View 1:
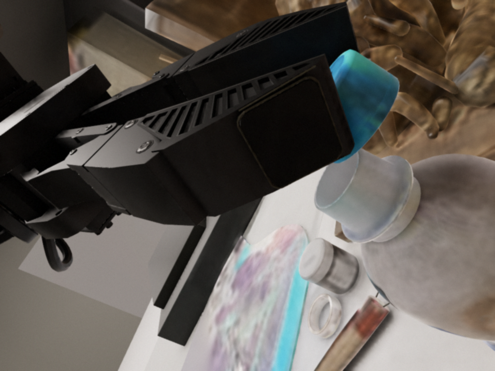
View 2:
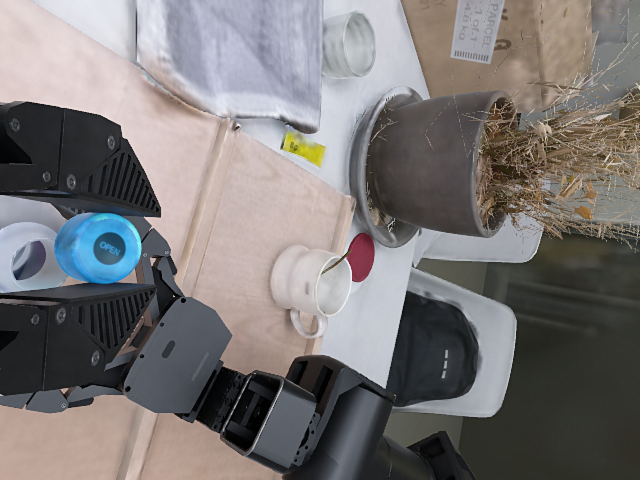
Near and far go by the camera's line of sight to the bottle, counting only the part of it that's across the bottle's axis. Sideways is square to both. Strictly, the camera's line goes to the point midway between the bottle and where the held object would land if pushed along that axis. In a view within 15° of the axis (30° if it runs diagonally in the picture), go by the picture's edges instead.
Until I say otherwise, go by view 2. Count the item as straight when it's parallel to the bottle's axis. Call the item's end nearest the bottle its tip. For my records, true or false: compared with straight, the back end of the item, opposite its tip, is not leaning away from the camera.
True
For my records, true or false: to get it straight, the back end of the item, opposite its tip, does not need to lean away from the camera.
False
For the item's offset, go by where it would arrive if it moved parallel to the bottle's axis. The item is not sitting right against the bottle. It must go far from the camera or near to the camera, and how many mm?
Near to the camera, by 14.1 mm.
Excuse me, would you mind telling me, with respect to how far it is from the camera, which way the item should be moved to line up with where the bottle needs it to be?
Nearer the camera
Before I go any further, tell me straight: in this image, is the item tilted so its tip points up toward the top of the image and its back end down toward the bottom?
No
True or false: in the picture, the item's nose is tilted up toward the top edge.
False
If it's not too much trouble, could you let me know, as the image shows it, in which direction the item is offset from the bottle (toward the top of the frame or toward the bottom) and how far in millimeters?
Toward the top of the frame, 14.0 mm
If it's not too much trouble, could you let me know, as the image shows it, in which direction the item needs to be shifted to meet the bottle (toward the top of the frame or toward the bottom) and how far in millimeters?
Toward the bottom of the frame, 14.0 mm
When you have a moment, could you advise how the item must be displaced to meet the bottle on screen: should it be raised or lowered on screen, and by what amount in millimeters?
Lowered, 14.0 mm
